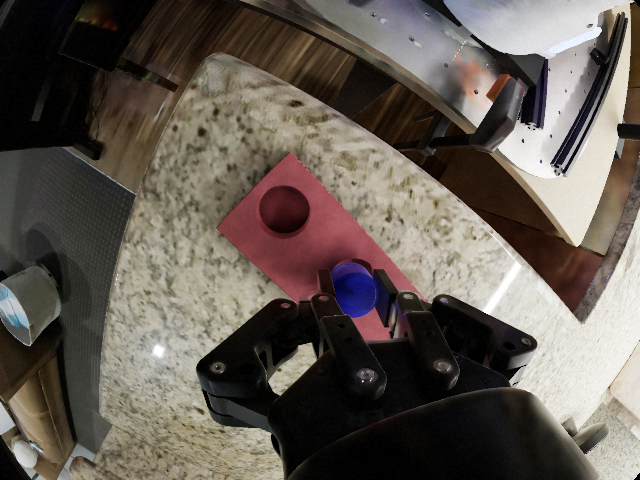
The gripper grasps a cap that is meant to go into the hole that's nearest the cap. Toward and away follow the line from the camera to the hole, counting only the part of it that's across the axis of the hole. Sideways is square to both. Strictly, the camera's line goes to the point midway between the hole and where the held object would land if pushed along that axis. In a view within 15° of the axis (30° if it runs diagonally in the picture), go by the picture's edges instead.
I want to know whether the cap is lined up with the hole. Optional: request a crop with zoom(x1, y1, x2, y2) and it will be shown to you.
zoom(290, 230, 400, 340)
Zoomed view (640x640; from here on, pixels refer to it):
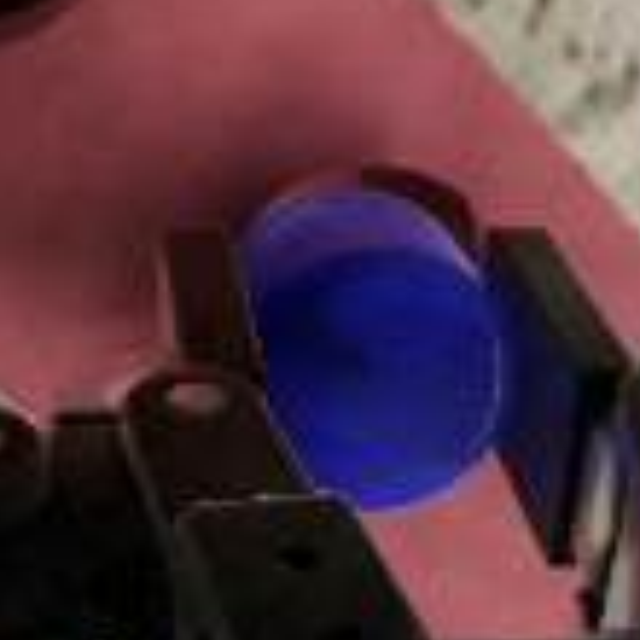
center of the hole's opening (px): [364, 300]
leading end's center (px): [341, 315]
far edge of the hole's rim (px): [410, 414]
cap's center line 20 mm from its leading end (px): [373, 381]
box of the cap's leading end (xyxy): [209, 187, 471, 437]
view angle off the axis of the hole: 27°
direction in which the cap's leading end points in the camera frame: [-0.06, -0.18, 0.98]
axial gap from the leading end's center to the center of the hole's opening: 8 mm
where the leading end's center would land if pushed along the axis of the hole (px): [330, 287]
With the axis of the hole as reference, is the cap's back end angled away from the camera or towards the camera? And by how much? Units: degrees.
towards, 5°
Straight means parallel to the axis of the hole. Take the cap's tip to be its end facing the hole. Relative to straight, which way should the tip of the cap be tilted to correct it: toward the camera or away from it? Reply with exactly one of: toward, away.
toward
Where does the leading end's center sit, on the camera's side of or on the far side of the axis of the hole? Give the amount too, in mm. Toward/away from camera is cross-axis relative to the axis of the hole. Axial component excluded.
camera's side, 3 mm
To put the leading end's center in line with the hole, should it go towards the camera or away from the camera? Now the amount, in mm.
away, 3 mm
